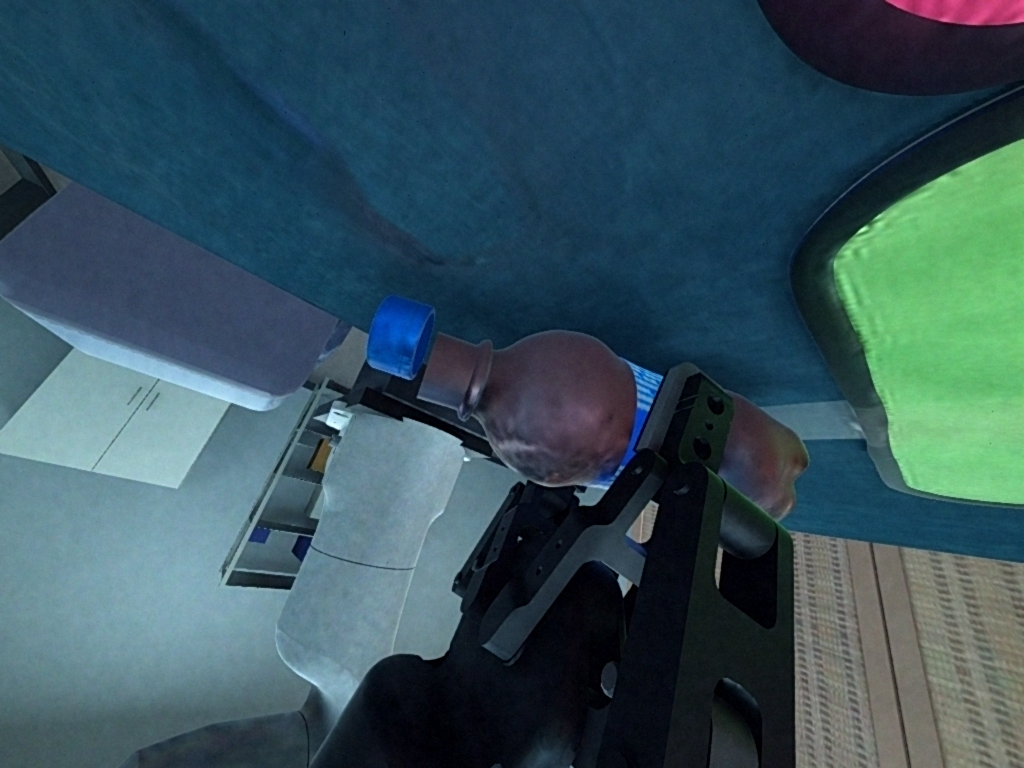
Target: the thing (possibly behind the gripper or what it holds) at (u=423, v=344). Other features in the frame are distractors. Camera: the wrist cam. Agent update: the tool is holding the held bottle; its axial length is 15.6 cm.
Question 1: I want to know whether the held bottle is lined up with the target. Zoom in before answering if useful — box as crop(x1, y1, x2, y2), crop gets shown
crop(290, 250, 630, 590)
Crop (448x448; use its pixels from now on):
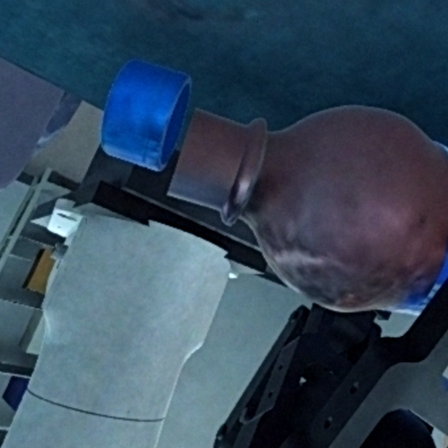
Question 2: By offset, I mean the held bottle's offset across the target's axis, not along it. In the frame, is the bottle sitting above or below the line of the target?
Below
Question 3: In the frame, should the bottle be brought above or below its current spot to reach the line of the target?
Above
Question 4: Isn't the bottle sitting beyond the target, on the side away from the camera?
No
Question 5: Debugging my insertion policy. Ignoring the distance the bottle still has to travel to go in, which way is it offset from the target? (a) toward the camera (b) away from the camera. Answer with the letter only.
a
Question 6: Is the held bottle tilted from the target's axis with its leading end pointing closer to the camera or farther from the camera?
Closer
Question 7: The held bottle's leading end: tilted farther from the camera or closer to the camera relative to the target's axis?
Closer
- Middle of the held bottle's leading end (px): [179, 150]
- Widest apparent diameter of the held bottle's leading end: 92 px
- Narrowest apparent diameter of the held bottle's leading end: 3 px
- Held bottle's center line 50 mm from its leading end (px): [342, 204]
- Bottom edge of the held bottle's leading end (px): [165, 193]
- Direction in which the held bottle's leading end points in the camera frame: [-0.92, -0.31, -0.23]
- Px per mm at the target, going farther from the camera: 0.5
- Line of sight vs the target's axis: 82 degrees
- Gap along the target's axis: 4.8 mm
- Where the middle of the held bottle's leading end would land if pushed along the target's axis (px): [162, 145]
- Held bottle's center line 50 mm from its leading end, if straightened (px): [347, 205]
